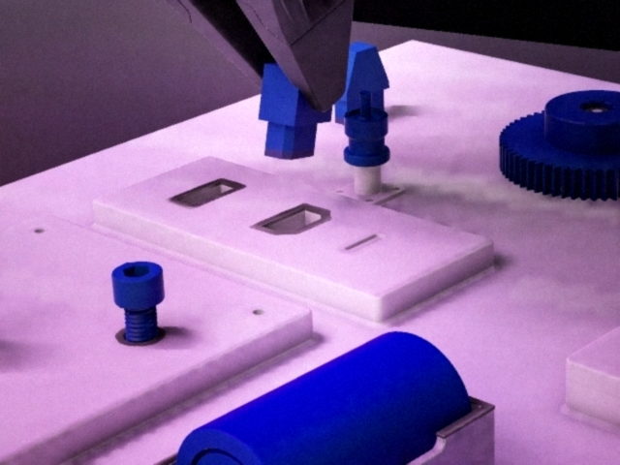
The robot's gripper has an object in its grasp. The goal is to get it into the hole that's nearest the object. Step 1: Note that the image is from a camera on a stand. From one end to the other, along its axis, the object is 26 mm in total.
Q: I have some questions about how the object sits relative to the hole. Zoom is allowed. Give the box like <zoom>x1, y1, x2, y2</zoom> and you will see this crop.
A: <zoom>190, 40, 400, 250</zoom>
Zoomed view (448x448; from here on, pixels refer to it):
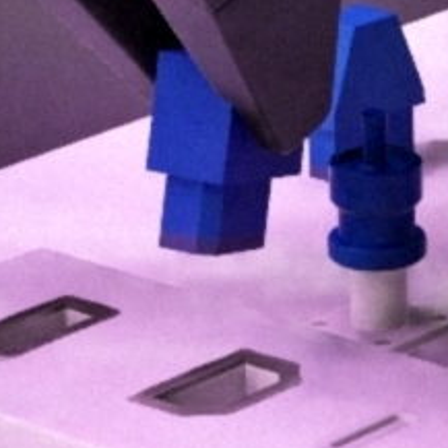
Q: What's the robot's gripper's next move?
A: Tilt the object's back end 9° to the left and 10° nearer to the camera, pivoting on its leading end. Move the object 1.8 mm nearer to the camera. Then slide it straight in.
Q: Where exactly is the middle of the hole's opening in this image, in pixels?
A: (225, 385)
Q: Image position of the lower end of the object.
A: (215, 247)
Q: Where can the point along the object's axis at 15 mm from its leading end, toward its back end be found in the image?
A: (227, 137)
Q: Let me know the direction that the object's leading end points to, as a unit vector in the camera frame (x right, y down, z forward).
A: [-0.12, 0.97, 0.21]
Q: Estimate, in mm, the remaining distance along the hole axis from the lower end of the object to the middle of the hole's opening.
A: 19.5 mm
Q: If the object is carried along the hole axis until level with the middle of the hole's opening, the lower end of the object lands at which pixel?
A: (221, 380)
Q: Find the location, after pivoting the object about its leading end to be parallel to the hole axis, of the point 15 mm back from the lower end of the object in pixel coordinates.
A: (209, 141)
